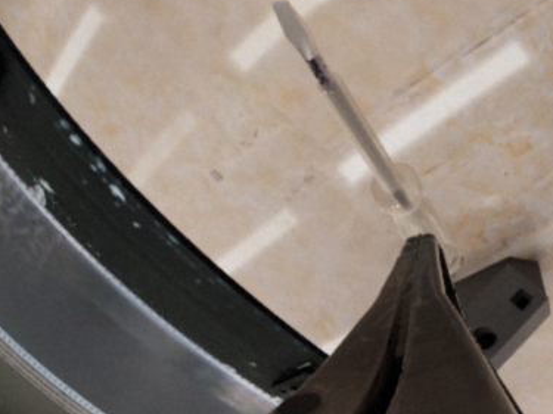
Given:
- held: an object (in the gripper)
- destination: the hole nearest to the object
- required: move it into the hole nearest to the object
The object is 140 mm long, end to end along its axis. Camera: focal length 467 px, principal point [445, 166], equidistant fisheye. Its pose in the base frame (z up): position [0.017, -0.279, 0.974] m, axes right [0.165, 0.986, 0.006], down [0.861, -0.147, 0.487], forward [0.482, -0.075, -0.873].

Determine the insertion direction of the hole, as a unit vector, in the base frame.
[0.90, 0.09, -0.43]

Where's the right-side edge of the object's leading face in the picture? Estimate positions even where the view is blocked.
[461, 263]

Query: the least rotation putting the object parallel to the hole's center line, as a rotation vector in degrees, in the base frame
[1, -5, 2]

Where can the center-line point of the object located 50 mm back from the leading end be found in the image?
[416, 218]

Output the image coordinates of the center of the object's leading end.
[446, 264]

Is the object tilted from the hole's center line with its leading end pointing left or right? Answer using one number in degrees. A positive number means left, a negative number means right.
2

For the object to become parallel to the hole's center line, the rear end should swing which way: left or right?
Left

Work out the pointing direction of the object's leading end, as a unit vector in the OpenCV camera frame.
[0.19, 0.47, 0.86]

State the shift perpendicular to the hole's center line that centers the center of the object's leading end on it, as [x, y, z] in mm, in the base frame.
[1.7, -5.0, 2.4]

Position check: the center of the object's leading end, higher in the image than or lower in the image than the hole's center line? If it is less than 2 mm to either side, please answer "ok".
Higher

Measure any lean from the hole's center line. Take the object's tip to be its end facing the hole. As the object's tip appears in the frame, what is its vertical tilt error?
Tip tilted up

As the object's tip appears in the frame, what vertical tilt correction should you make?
Tip tilted down

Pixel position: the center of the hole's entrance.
[483, 338]

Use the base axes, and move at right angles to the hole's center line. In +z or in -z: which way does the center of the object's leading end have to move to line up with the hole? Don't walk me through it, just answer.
+z

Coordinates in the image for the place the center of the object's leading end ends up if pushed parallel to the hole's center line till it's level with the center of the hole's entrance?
[491, 332]
